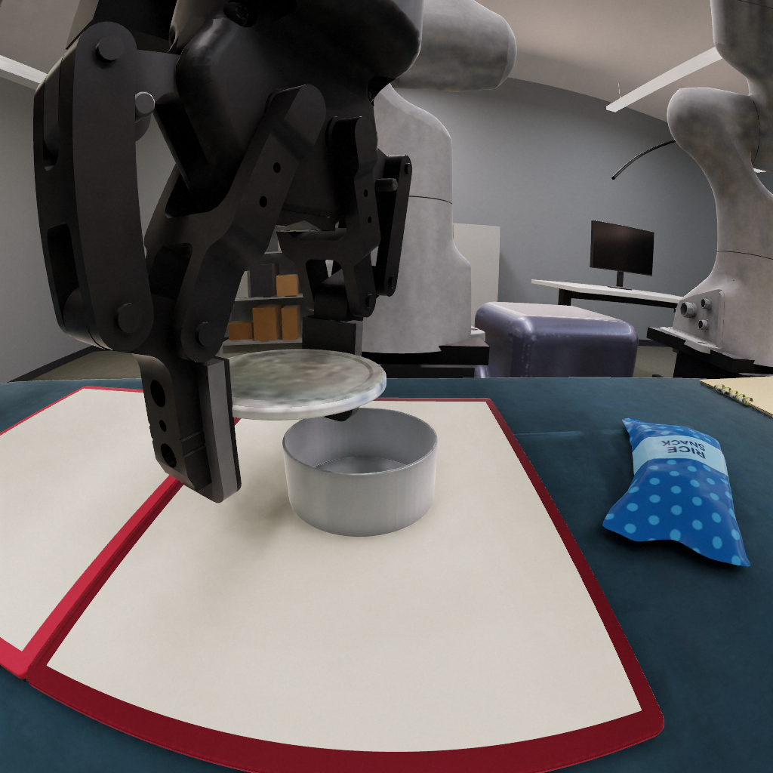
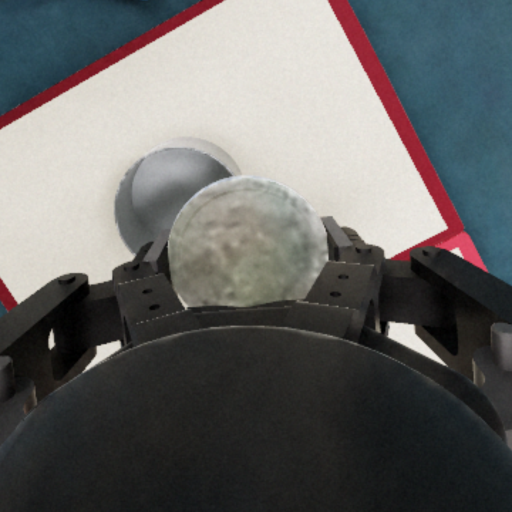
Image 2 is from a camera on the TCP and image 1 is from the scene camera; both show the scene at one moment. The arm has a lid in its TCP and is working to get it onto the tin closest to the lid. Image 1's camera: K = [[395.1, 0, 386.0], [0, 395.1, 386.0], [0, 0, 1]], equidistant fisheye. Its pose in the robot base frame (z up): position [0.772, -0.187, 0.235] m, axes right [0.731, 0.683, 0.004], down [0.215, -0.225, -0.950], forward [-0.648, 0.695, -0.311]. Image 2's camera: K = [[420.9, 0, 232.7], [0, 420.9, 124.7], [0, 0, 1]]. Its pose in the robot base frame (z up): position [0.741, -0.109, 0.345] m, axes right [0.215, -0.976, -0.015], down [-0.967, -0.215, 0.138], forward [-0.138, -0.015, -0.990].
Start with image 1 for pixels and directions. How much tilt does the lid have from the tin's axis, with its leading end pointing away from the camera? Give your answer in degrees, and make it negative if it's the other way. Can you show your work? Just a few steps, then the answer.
If it were straight, the lid would be seen about 73° from end-on
It's seen about 72° from end-on
Its rear end leans 73 - 72 = 1° closer to the camera, so its leading end points farther from the camera
So: 1

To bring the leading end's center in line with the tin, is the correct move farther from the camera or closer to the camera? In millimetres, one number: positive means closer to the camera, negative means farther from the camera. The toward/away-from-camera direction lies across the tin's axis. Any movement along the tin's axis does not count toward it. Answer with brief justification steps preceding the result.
Image 1: leading end at [288, 381], tin at [359, 434]
Image 2: leading end at [248, 253], tin at [180, 212]
Let g be the gap along the axis, d the offset away from image 1's camera, and s the offset to the right in image 1
s ≈ -22.7 mm
In image 1 it looks 16.1 mm out along the axis: 0.91 g + 0.42 d + 0.04 s = 16.1
In image 2 it looks 4.7 mm out along the axis: 0.36 g + 0.82 d - 0.44 s = 4.7
Solving: g = 27.2 mm, d = -18.4 mm
So: -18.4

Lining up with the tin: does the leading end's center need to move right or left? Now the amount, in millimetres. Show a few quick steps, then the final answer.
Leading end at [288, 381], tin at [359, 434]
Gap along the axis ≈ 27.2 mm
Pushed straight on, it lands at [295, 462]
Its miss has a component of 65.4 px left
Scale that way ≈ 2.89 px/mm
Offset = 65.4 / 2.89 = 22.6 mm
So: Right, 22.6 mm

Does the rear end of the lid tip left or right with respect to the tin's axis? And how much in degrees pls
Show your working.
Leading end at [288, 381]
10 mm back along its center line: [287, 349]
If it were straight, that would be at [286, 349]
The difference has a component of 0.9 px right
At about 3.38 px/mm, that's 0.9 / 3.38 = 0.3 mm
Its rear end leans asin(0.3 / 10) = 2° that way, so its leading end points left
So: Right, 2°
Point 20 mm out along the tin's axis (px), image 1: [358, 383]
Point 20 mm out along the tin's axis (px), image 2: [172, 230]
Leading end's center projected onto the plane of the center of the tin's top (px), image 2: [246, 225]
